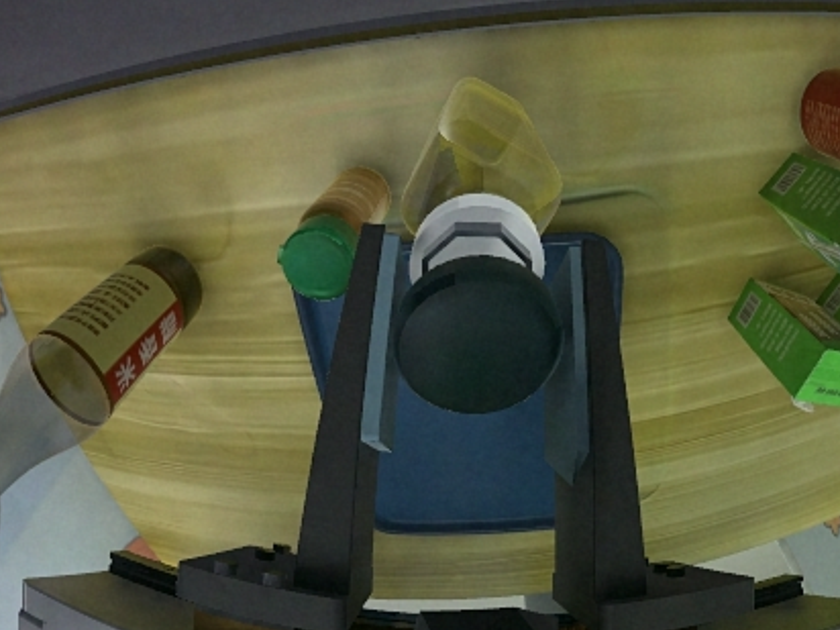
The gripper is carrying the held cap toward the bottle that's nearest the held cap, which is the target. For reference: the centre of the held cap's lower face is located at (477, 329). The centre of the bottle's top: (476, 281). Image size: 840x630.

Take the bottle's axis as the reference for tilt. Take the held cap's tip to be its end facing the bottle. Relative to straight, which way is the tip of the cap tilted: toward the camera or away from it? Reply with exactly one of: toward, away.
away
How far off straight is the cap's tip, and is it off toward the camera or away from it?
5.0°, away from the camera
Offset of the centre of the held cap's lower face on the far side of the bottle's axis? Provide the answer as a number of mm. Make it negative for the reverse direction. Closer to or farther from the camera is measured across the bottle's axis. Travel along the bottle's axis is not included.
0.0
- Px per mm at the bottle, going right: 4.3
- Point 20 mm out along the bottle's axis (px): (476, 328)
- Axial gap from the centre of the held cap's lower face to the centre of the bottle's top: 20.5 mm
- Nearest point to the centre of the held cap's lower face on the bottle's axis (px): (476, 329)
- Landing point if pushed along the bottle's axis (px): (477, 281)
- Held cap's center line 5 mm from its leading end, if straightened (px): (477, 343)
